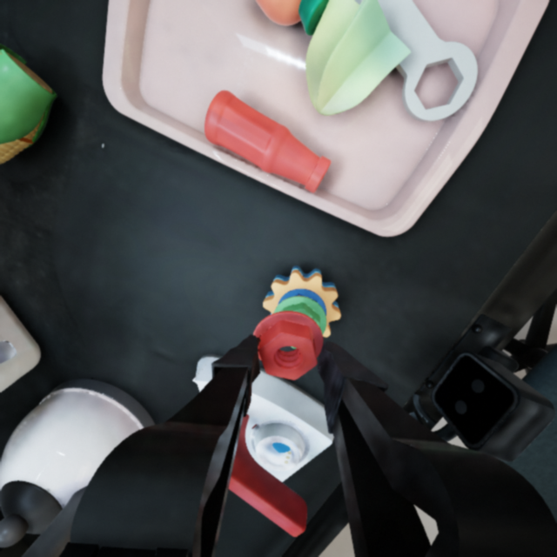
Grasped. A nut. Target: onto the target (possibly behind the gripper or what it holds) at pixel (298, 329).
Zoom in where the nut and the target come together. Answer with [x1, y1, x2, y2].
[200, 250, 360, 410]
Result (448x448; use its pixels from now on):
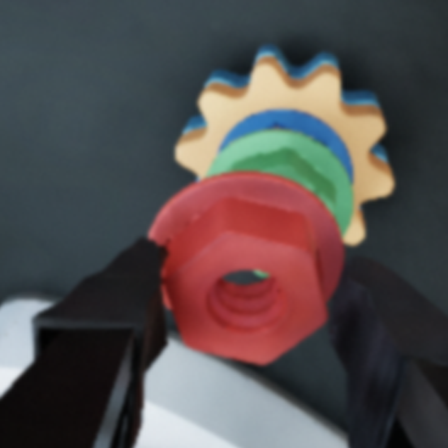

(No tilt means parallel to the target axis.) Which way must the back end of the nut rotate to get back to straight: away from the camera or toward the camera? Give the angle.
Toward the camera, 7°

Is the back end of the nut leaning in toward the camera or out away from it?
away

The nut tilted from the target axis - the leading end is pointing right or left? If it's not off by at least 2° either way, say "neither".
left

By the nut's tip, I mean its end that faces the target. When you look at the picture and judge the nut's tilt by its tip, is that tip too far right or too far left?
The tip is too far left.

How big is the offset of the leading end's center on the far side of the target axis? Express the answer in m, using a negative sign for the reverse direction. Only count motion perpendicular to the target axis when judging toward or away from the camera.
-0.0070

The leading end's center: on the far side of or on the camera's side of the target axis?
camera's side

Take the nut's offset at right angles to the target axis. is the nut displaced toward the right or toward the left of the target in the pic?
toward the left

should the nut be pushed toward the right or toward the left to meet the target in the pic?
toward the right

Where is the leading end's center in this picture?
[244, 253]

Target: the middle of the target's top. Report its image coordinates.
[275, 224]

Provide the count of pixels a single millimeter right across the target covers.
4.7

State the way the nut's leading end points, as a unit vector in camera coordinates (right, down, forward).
[0.01, -0.40, 0.92]

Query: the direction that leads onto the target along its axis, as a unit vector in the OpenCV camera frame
[0.12, -0.27, 0.95]

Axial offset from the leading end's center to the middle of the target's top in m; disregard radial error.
0.0263 m
